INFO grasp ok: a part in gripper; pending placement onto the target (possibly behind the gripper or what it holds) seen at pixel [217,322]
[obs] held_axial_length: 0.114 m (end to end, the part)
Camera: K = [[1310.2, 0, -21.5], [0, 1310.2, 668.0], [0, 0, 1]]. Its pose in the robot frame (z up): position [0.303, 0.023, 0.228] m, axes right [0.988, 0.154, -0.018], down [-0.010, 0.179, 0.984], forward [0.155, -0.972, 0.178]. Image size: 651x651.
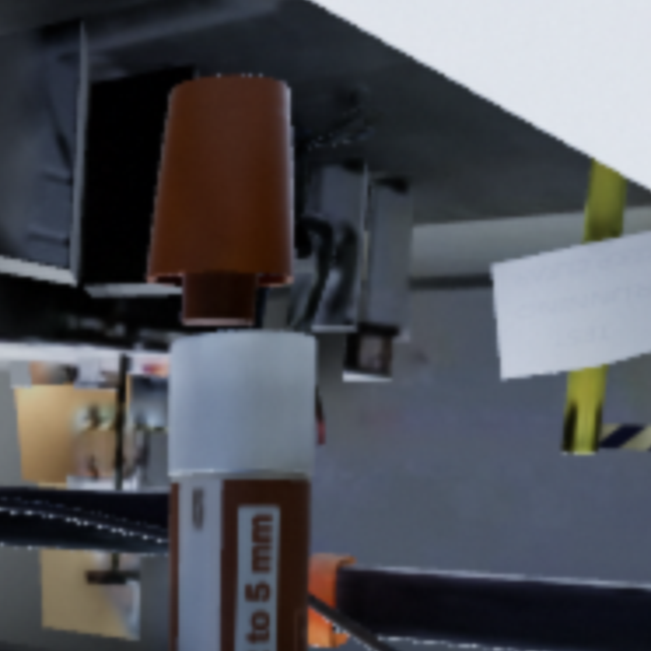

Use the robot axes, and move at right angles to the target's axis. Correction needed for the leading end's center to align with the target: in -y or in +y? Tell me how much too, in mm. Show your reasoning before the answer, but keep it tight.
Move right ≈ -3.2 mm, along [0.94, 0.33, 0.00]
Move away from the camera ≈ 5.0 mm, along [0.33, -0.94, 0.00]
y: -3.2 × 0.33 + 5.0 × -0.94 = -5.8 mm
Answer: -y, 5.8 mm
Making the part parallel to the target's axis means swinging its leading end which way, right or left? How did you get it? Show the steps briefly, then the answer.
Leading end at [242, 341]
30 mm back along its center line: [238, 583]
If it were straight, that would be at [229, 581]
The difference has a component of 8.4 px right
At about 7.99 px/mm, that's 8.4 / 7.99 = 1.1 mm
Its back end leans asin(1.1 / 30) = 2° that way, so its leading end points left
Answer: Right
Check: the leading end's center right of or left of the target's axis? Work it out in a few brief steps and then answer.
Leading end at [242, 341], target at [217, 322]
Gap along the axis ≈ 2.7 mm
Pushed straight on, it lands at [243, 319]
Its miss has a component of 25.8 px right
Scale that way ≈ 8.06 px/mm
Offset = 25.8 / 8.06 = 3.2 mm
Answer: Right
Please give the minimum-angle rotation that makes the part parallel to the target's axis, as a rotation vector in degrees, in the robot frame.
[5, 0, 0]
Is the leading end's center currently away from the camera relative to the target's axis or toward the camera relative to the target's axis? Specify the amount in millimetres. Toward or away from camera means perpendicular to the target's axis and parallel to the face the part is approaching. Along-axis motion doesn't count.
Can't tell exactly from this view: somewhere between 15.0 mm toward and 8.0 mm away. I'd look again from closer, or from another side.
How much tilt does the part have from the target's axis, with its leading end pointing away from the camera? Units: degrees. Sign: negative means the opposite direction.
5
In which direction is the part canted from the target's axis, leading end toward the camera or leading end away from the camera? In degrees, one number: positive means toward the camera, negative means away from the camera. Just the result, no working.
-5
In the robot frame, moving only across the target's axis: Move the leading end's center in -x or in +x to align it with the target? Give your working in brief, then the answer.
Move right ≈ -3.2 mm, along [0.94, 0.33, 0.00]
Move away from the camera ≈ 5.0 mm, along [0.33, -0.94, 0.00]
x: -3.2 × 0.94 + 5.0 × 0.33 = -1.4 mm
Answer: -x
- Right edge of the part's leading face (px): [316, 339]
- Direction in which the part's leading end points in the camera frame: [0.00, -1.00, -0.09]
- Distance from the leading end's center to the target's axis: 5.9 mm
